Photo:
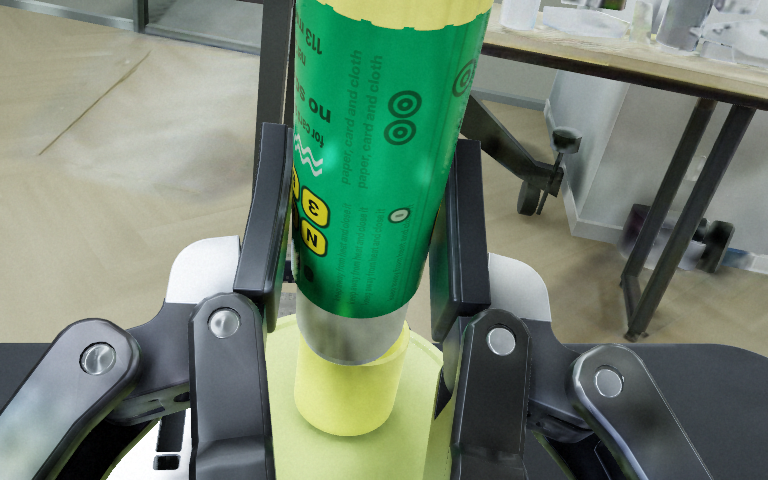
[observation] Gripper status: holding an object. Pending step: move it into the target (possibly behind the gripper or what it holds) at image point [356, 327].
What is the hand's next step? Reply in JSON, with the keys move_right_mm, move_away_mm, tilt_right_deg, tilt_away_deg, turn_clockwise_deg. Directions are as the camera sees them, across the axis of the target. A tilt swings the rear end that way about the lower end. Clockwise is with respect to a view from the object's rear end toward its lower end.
{"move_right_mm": 2.0, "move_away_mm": 13.6, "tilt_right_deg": 1, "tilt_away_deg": 15, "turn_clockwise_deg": 0}
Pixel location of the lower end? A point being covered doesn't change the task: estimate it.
(349, 324)
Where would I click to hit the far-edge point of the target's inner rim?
(361, 296)
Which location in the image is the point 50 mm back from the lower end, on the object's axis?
(368, 184)
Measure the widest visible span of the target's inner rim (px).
99 px
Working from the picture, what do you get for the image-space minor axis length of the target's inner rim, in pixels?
64 px
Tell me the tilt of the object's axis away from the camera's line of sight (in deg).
33.8°
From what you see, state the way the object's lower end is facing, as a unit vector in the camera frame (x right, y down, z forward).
[-0.12, 0.65, 0.75]
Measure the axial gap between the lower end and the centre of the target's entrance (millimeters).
12.3 mm
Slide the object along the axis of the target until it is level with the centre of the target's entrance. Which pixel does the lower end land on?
(343, 359)
